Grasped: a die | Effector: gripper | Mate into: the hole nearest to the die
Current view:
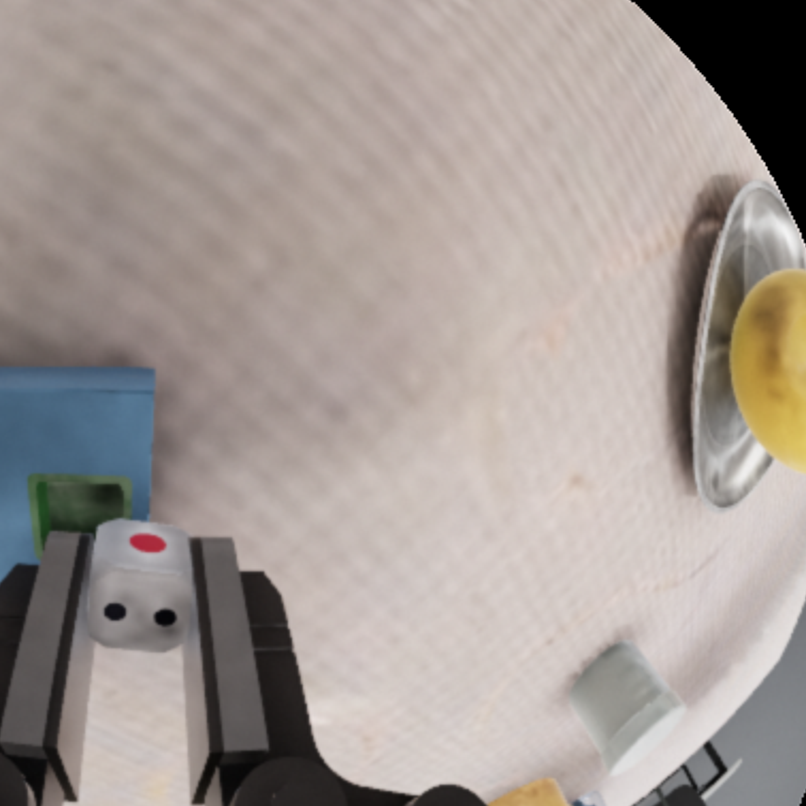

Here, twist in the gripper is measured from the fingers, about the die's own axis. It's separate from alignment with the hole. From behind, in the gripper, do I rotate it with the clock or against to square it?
against

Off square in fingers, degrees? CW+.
+6.8°

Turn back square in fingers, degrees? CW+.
-6.8°

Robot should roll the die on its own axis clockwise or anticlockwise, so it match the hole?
anticlockwise

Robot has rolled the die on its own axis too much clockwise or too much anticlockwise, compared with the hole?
clockwise

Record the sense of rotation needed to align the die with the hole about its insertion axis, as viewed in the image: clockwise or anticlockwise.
anticlockwise

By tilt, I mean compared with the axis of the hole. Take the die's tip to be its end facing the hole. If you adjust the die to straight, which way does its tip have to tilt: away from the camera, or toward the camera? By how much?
Toward the camera, 3.0 degrees

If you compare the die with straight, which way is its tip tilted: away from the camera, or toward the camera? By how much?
Away from the camera, 3.0 degrees

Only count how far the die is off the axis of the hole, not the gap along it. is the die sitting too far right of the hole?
yes

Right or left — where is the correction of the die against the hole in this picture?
Left
